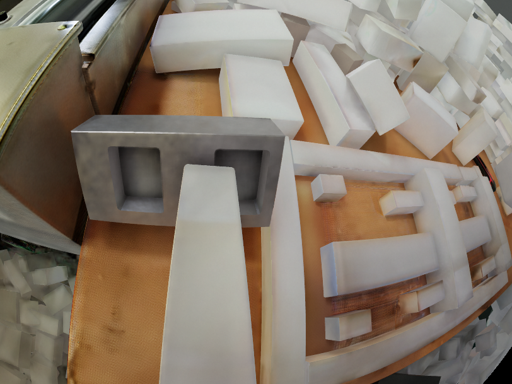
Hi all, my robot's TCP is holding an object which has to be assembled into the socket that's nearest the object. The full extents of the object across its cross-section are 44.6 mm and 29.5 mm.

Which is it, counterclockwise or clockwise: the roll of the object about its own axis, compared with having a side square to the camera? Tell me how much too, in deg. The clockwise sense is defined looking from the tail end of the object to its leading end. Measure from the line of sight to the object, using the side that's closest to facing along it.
3 deg clockwise
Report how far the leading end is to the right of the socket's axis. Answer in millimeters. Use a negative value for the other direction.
-22
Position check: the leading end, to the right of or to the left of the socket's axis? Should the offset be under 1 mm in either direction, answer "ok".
left
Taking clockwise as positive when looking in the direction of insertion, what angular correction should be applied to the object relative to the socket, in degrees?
-3°
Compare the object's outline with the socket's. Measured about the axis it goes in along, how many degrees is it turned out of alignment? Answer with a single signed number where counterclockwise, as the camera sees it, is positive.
-3 degrees
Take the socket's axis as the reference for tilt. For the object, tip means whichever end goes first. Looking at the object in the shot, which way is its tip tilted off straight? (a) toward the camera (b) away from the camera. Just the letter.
a
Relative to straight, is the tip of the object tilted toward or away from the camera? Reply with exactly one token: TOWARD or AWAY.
TOWARD
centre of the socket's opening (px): [239, 184]
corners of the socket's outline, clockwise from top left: [214, 148], [270, 150], [260, 214], [212, 214]
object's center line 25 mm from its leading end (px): [206, 222]
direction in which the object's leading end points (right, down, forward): [-0.01, -0.53, 0.85]
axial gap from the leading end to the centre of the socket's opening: 6 mm
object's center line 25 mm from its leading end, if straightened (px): [207, 216]
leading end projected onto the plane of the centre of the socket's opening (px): [207, 187]
